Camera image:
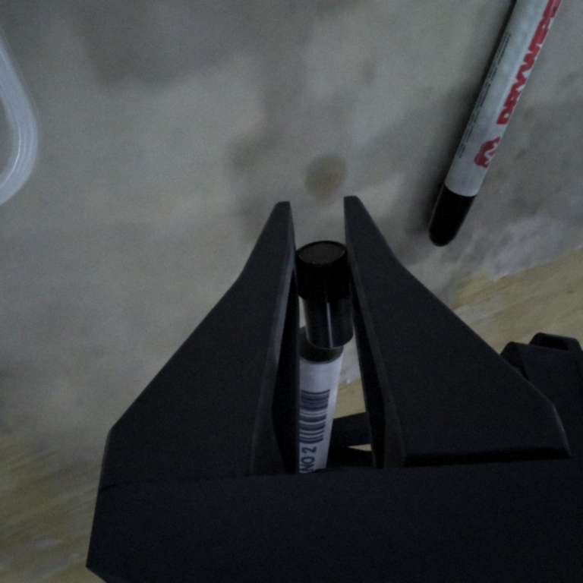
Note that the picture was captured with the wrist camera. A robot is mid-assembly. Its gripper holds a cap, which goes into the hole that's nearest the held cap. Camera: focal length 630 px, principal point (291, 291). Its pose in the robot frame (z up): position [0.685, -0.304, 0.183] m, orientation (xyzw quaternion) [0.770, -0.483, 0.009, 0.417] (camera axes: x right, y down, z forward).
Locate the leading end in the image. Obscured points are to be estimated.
(330, 335)
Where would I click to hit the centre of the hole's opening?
(316, 343)
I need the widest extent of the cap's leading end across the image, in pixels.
47
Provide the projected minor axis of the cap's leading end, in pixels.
27
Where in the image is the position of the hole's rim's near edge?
(314, 361)
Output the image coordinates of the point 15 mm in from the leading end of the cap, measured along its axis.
(325, 284)
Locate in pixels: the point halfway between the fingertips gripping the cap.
(318, 217)
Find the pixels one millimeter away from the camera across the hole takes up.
2.9
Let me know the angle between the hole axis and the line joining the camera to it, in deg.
42.3
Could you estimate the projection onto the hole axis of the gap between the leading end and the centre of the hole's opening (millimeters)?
5.0
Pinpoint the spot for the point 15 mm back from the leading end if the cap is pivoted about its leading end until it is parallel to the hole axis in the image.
(336, 292)
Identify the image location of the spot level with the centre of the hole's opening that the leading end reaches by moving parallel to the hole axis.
(328, 349)
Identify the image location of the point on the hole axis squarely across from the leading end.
(318, 330)
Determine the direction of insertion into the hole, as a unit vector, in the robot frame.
[-0.84, -0.55, 0.00]
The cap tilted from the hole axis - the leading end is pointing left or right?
right
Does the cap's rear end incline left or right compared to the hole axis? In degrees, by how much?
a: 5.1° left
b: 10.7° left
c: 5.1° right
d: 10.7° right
b
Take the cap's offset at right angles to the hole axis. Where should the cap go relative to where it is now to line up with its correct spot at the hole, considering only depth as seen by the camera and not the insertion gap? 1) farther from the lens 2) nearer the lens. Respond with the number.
1
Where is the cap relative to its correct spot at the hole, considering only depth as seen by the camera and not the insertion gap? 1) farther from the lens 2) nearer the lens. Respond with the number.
2
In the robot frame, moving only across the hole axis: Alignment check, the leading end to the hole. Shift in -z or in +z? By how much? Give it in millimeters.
2.9 mm -z
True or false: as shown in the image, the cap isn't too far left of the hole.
True
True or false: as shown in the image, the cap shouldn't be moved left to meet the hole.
False
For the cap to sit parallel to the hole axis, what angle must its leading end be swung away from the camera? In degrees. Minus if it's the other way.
10.7
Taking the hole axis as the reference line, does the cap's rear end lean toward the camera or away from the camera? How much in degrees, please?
10.7° away
